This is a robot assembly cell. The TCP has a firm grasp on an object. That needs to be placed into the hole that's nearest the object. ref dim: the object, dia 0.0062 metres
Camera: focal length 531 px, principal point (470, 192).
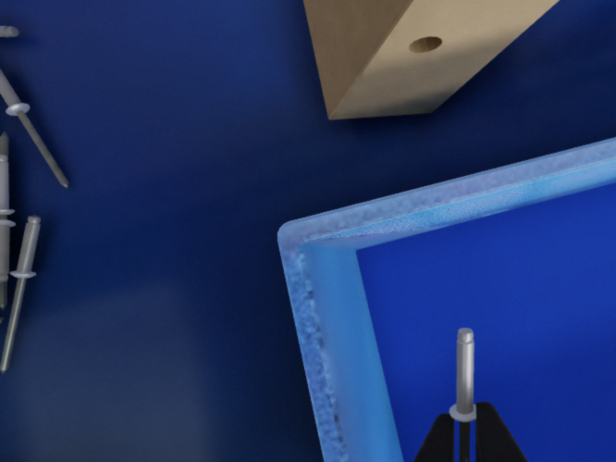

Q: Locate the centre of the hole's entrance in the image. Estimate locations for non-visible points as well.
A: (425, 44)
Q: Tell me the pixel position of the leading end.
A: (465, 327)
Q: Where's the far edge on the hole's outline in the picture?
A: (426, 51)
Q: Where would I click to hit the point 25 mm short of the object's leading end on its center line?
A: (464, 446)
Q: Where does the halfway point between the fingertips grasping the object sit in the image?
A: (464, 433)
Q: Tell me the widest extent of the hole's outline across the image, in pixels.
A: 34 px
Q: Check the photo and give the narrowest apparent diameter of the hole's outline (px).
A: 14 px
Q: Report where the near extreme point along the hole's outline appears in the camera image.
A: (424, 37)
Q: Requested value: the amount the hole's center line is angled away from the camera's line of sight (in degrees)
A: 66.1°
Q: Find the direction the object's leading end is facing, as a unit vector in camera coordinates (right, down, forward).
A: [0.01, -0.98, -0.17]
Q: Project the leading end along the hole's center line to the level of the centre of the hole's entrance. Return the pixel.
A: (396, 35)
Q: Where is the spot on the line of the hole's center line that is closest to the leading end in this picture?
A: (491, 317)
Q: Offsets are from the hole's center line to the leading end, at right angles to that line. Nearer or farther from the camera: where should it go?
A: farther
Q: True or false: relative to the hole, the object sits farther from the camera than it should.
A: False
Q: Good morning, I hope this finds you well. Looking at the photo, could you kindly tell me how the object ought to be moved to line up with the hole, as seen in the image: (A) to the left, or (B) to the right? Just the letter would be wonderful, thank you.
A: B
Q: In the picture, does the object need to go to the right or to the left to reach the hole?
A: It needs to go to the right.
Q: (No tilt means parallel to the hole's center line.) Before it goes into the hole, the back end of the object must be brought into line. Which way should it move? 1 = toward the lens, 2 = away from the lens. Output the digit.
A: 1
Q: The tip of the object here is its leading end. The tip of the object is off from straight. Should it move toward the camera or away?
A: away
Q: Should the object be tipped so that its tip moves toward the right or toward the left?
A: Its tip should move toward the left.
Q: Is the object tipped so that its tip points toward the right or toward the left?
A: Its tip points toward the right.
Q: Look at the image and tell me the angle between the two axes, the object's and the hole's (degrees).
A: 22.7°
